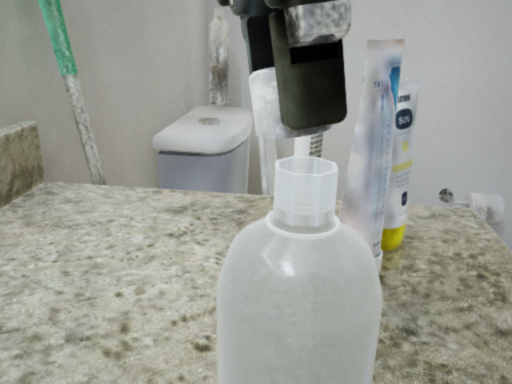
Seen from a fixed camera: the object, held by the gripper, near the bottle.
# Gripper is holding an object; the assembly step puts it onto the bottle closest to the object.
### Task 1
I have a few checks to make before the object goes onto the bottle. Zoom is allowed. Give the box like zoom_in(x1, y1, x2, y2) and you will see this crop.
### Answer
zoom_in(230, 60, 380, 210)
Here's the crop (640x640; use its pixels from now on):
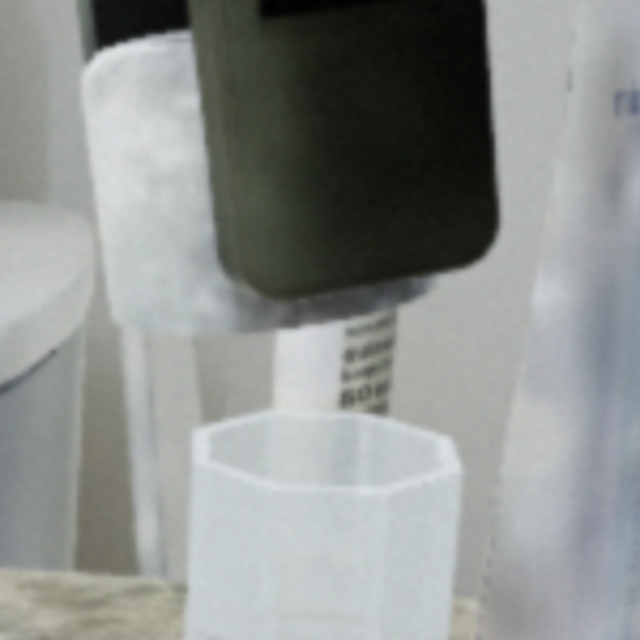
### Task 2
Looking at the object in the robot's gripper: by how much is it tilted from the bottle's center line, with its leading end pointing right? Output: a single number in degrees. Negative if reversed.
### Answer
+9
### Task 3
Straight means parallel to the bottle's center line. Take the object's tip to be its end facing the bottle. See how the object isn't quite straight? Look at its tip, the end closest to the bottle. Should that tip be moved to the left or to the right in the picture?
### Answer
Left
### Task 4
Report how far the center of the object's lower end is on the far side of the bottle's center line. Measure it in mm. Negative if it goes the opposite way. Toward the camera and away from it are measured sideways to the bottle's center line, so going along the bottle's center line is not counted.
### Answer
+11
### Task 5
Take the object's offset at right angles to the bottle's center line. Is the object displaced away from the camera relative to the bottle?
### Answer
Yes
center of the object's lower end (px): [275, 294]
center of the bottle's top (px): [324, 447]
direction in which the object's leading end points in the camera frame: [0.13, 0.94, 0.32]
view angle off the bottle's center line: 73°
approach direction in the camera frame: [-0.03, 0.94, 0.35]
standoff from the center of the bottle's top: 10 mm
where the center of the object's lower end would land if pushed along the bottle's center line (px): [268, 406]
